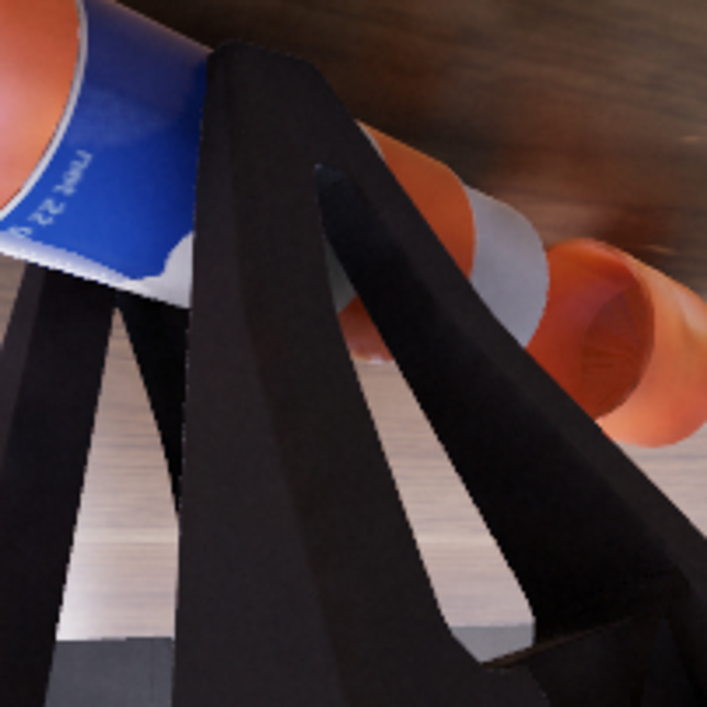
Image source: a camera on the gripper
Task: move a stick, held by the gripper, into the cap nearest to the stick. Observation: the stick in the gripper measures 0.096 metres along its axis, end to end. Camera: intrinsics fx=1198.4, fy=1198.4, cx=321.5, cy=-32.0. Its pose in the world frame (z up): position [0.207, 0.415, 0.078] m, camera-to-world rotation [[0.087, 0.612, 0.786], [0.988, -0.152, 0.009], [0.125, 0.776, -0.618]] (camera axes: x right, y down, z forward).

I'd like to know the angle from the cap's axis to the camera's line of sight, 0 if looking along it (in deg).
33

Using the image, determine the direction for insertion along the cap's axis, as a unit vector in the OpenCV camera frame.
[0.65, 0.41, 0.64]

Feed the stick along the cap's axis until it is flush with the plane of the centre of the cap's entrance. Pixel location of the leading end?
[561, 323]

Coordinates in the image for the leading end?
[473, 287]

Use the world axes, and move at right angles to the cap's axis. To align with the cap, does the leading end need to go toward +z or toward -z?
+z

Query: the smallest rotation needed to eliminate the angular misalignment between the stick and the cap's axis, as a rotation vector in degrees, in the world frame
[0, 0, -1]

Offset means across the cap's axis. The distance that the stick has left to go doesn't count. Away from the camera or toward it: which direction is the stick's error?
Away from the camera.

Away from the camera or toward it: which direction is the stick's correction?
Toward the camera.

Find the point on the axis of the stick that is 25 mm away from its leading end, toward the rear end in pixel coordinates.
[355, 240]

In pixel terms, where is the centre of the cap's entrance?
[571, 328]

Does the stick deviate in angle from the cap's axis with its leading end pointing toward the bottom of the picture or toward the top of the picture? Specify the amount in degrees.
1° up

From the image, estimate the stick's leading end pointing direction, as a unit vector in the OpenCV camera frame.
[0.66, 0.40, 0.63]

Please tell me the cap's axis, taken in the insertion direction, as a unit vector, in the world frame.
[0.81, 0.59, 0.00]
